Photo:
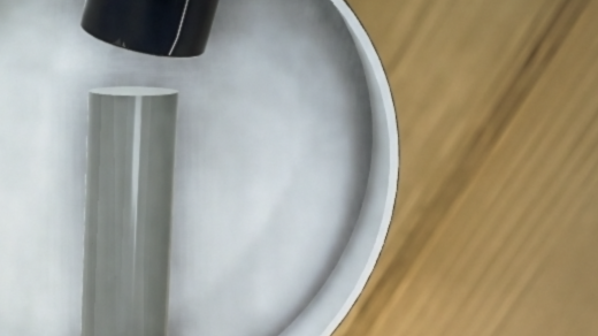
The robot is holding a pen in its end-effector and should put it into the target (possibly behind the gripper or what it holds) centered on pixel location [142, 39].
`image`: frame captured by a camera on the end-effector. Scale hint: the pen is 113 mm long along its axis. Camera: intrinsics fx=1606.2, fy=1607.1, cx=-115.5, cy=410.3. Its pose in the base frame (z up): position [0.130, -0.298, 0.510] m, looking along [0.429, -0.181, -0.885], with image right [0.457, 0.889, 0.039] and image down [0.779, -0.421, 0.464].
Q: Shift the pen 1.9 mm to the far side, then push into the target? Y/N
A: No. That move goes the wrong way. Tilt the pen's tail end 12° left and 8° to the far side, pivoting on its leading end. Move the pen 1.9 mm to the near side. Then guide it straight in.

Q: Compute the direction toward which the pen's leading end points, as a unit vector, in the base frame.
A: [-0.87, 0.45, -0.19]

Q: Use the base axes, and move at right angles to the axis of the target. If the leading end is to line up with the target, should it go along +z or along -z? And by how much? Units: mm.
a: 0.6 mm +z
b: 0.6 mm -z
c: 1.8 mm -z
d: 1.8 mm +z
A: d

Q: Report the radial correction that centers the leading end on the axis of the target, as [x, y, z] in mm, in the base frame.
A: [-0.5, -0.7, 1.8]

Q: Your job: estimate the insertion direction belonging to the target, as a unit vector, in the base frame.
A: [-0.80, 0.60, 0.00]

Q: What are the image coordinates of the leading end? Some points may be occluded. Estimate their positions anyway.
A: (133, 91)

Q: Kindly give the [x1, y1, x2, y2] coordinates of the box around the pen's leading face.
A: [88, 86, 178, 95]

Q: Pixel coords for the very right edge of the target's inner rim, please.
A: (194, 51)

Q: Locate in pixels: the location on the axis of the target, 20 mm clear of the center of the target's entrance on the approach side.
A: (94, 230)

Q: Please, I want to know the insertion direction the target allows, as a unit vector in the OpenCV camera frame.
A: [0.17, -0.88, -0.45]

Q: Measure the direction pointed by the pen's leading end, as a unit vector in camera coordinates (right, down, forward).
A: [-0.01, -0.96, -0.29]

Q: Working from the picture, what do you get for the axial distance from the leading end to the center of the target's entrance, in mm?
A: 5.6

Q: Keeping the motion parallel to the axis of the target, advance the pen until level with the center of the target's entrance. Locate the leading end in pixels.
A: (147, 36)
